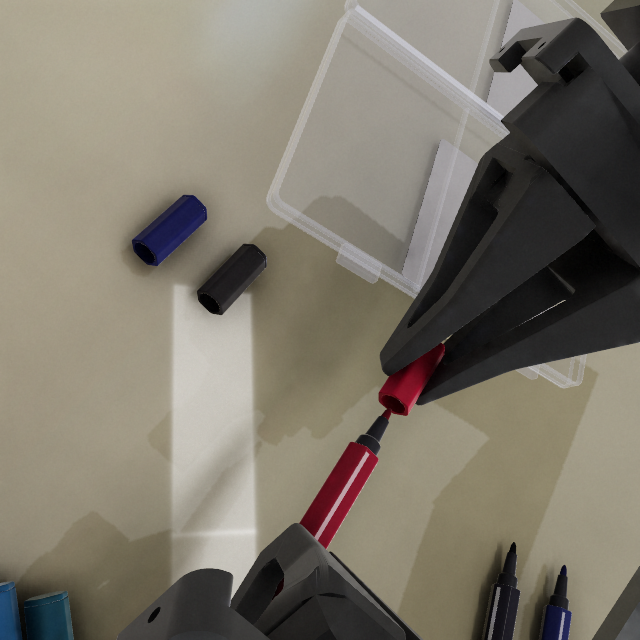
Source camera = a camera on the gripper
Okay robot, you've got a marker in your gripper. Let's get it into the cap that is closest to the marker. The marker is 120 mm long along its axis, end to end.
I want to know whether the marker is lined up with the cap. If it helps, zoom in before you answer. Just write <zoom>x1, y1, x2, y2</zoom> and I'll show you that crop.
<zoom>330, 370, 440, 480</zoom>
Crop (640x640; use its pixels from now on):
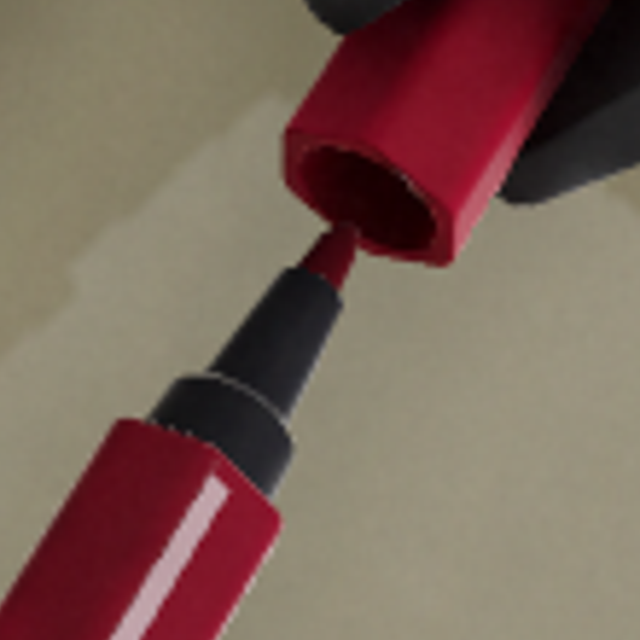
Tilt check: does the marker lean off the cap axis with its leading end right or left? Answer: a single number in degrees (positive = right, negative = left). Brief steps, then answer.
Leading end at (352, 222)
20 mm back along its center line: (170, 522)
If it were straight, that would be at (164, 522)
The difference has a component of 5.6 px right
At about 20.08 px/mm, that's 5.6 / 20.08 = 0.3 mm
Its back end leans asin(0.3 / 20) = 1° that way, so its leading end points left
Final answer: -1
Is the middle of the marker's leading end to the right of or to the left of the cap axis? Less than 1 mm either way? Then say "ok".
ok
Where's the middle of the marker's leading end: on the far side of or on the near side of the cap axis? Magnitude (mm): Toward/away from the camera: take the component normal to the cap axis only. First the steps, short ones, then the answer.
Leading end at (352, 222), cap at (365, 199)
Gap along the axis ≈ 2.4 mm
Pushed straight in, it lands at (374, 187)
Its miss has a component of 14.7 px to the near side
Scale that way ≈ 8.73 px/mm
Offset = 14.7 / 8.73 = 1.7 mm
Final answer: 1.7 mm to the near side
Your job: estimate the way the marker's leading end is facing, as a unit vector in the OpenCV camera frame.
[0.51, -0.69, 0.51]
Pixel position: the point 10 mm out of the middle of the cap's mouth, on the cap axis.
(275, 344)
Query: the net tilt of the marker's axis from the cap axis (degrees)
1
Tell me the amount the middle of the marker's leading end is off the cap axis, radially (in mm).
1.7
